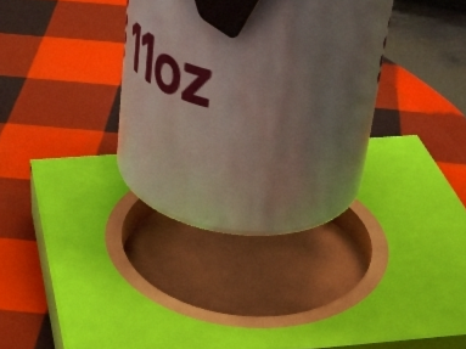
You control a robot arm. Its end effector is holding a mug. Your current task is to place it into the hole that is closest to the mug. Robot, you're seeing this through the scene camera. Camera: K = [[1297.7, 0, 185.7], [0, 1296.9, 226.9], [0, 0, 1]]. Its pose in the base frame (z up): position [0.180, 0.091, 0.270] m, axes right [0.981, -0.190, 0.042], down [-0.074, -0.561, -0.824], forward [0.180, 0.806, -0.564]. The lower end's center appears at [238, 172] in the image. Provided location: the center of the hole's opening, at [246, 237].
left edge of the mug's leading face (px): [117, 159]
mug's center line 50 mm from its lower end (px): [253, 34]
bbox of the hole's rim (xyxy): [121, 169, 371, 316]
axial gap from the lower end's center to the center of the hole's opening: 18 mm
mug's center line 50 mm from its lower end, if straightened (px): [248, 36]
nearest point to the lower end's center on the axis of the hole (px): [250, 192]
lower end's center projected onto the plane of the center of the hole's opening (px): [235, 216]

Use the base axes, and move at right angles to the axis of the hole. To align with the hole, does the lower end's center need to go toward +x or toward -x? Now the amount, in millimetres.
+x, 1 mm

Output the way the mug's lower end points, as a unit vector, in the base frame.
[-0.04, -0.02, -1.00]

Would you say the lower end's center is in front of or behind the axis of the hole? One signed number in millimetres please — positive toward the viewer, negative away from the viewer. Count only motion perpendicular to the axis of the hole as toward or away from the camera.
-12

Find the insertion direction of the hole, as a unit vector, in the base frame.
[0.00, 0.00, -1.00]

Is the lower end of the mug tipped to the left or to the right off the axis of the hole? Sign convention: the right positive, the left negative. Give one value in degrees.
-2

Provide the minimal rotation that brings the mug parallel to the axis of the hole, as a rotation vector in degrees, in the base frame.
[1, -2, 0]

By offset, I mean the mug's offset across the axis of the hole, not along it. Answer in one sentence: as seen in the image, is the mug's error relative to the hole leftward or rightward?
Its error is leftward.

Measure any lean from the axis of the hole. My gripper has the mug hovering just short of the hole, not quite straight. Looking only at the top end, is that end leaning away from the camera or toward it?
Away from the camera.

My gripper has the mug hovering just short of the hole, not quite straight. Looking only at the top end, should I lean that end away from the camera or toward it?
Toward the camera.
